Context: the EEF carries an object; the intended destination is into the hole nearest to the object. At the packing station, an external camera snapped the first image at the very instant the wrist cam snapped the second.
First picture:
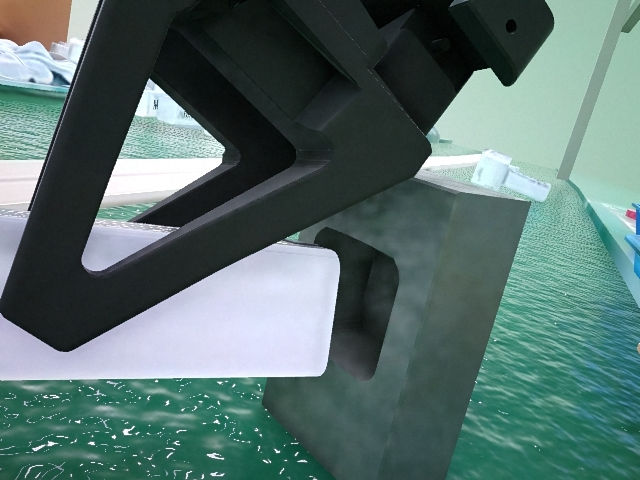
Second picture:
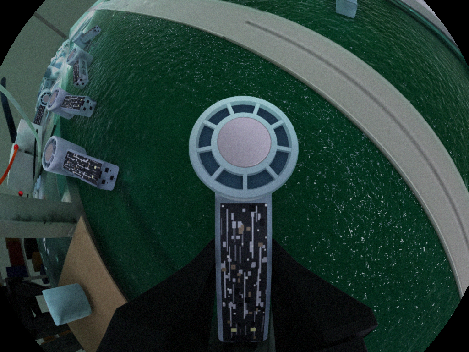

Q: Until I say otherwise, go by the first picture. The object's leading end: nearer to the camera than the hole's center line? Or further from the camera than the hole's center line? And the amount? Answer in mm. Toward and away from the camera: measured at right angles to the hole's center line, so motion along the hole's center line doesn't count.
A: 6.7 mm further
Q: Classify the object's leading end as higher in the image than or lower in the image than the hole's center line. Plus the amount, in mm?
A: 0.2 mm lower
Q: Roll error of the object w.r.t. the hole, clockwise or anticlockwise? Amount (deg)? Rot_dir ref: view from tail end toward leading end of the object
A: 11° anticlockwise
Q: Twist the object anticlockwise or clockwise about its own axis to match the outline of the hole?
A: clockwise
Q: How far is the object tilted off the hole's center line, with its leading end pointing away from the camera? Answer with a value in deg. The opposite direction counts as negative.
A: -12
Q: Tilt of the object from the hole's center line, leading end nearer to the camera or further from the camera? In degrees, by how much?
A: 12° nearer
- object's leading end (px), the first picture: [305, 303]
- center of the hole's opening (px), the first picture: [342, 300]
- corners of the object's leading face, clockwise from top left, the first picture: [288, 237], [343, 250], [325, 381], [274, 346]
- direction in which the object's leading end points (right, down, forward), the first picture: [0.88, 0.10, 0.46]
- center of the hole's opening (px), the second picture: [235, 338]
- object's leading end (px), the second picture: [242, 329]
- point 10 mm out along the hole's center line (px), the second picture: [232, 328]
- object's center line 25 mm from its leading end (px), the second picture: [242, 301]
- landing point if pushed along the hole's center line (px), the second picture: [244, 336]
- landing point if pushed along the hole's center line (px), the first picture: [325, 302]
